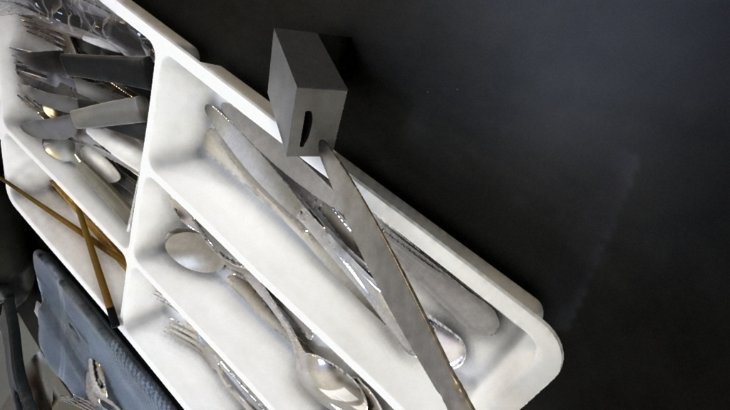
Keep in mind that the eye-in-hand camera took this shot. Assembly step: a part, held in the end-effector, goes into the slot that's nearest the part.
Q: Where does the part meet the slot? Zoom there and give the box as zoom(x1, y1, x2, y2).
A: zoom(230, 70, 430, 270)
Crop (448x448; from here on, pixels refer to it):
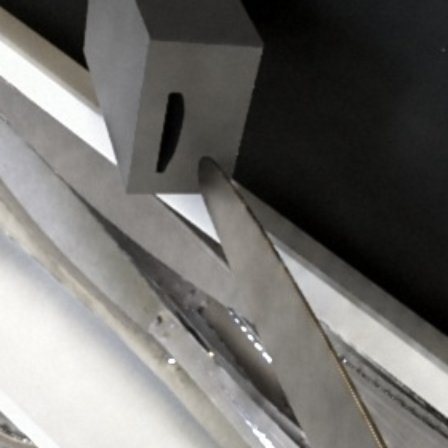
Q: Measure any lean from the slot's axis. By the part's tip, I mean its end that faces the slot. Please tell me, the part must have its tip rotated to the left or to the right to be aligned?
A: To the right.
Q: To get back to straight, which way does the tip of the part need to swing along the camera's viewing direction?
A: Toward the camera
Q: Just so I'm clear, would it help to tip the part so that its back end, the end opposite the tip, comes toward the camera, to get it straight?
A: No
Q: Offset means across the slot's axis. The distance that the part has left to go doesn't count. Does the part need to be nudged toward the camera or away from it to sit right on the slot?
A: Toward it
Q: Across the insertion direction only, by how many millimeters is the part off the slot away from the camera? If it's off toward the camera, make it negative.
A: +7 mm
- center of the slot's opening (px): [171, 134]
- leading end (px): [200, 164]
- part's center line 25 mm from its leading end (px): [242, 241]
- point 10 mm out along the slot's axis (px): [183, 165]
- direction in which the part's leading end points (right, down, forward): [-0.37, -0.65, 0.66]
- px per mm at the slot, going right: 5.3
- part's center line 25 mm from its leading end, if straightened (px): [233, 248]
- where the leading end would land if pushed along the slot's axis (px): [197, 156]
